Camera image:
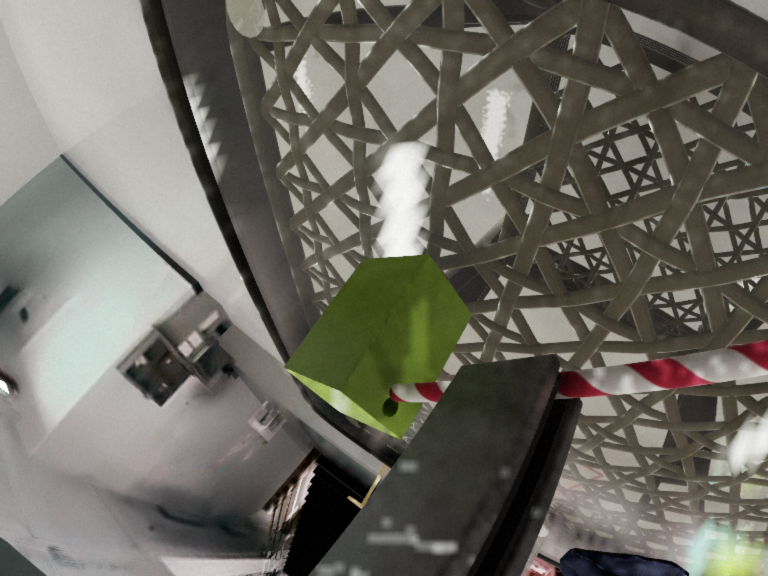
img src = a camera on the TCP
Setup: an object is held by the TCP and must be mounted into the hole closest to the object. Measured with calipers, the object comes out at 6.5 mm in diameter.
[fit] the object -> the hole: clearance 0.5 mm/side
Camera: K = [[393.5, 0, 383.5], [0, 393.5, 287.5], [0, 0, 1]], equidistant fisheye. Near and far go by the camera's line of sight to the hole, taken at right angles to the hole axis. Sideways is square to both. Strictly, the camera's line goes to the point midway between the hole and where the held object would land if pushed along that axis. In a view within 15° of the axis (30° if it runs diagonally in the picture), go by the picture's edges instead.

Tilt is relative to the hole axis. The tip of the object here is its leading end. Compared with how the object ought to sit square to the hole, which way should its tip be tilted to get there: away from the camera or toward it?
Toward it
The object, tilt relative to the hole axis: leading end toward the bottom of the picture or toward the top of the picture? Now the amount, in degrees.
11° down
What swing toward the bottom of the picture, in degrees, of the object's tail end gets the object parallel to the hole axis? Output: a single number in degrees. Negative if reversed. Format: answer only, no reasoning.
11
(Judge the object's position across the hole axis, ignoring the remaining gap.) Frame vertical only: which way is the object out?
Toward the top
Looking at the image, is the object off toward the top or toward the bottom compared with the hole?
It's off toward the top of the image.
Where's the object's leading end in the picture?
(396, 392)
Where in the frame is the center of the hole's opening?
(390, 407)
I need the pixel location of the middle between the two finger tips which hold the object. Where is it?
(520, 386)
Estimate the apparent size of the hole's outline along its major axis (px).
21
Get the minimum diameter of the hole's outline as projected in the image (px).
15
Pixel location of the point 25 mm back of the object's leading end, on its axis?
(446, 391)
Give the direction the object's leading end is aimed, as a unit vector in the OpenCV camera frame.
[-0.59, 0.21, 0.78]
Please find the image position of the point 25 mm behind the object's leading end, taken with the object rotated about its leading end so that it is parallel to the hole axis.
(449, 408)
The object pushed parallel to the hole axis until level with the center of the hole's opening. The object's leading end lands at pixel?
(393, 391)
